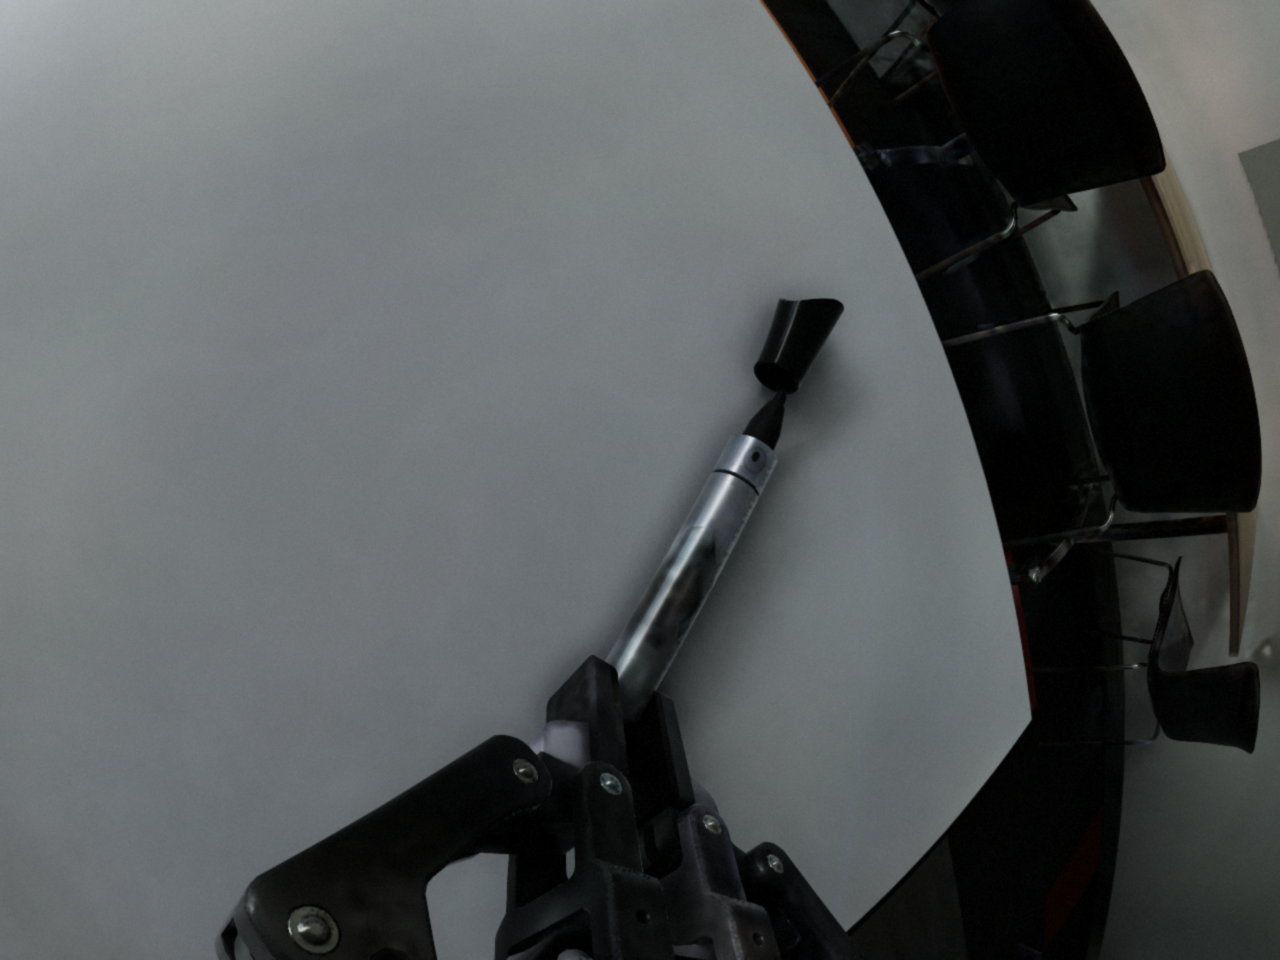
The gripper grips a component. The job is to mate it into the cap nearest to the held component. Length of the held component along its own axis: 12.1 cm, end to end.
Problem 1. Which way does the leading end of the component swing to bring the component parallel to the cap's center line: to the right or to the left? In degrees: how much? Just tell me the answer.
right, 1.1°

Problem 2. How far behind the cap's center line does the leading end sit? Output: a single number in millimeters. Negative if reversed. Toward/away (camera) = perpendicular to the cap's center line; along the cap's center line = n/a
-0.2

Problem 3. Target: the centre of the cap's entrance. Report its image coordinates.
(775, 377)

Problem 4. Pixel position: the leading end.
(784, 389)

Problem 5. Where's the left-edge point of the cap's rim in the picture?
(756, 367)

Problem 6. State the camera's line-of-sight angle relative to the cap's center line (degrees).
57.0°

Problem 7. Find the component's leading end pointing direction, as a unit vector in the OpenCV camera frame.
[0.49, -0.82, 0.31]

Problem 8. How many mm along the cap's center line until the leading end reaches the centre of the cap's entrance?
2.7 mm

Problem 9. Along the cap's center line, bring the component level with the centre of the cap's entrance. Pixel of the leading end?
(787, 383)

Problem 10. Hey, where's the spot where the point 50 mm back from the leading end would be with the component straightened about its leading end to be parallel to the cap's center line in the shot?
(710, 524)

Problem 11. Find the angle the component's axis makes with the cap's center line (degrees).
1.3°
